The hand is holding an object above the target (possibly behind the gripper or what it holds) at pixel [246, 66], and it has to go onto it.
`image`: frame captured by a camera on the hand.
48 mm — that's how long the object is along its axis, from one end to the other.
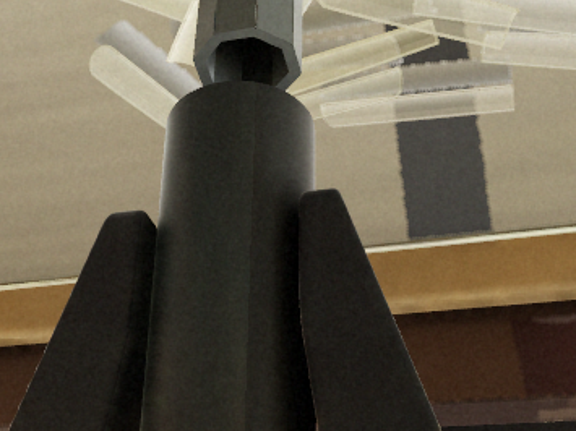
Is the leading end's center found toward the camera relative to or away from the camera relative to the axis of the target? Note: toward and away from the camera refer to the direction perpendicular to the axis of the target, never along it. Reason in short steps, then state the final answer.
Leading end at (239, 131), target at (246, 66)
Gap along the axis ≈ 8.4 mm
Pushed straight on, it lands at (242, 79)
Its miss has a component of 13.1 px away from the camera
Scale that way ≈ 5.84 px/mm
Offset = 13.1 / 5.84 = 2.2 mm
=> Away
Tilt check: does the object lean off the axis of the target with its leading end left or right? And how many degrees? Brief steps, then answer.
Leading end at (239, 131)
30 mm back along its center line: (230, 358)
If it were straight, that would be at (226, 356)
The difference has a component of 3.9 px right
At about 10.22 px/mm, that's 3.9 / 10.22 = 0.4 mm
Its tail end leans asin(0.4 / 30) = 1° that way, so its leading end points left
=> 1 deg left
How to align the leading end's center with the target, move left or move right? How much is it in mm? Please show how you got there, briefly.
Leading end at (239, 131), target at (246, 66)
Gap along the axis ≈ 8.4 mm
Pushed straight on, it lands at (242, 79)
Its miss has a component of 3.1 px left
Scale that way ≈ 8.42 px/mm
Offset = 3.1 / 8.42 = 0.4 mm
=> 0.4 mm right
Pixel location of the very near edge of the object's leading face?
(242, 80)
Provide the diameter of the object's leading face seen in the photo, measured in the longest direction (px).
149
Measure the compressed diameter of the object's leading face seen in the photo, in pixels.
97
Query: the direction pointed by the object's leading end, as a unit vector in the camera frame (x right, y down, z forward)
[0.13, -0.75, 0.65]
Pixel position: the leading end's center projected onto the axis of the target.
(243, 118)
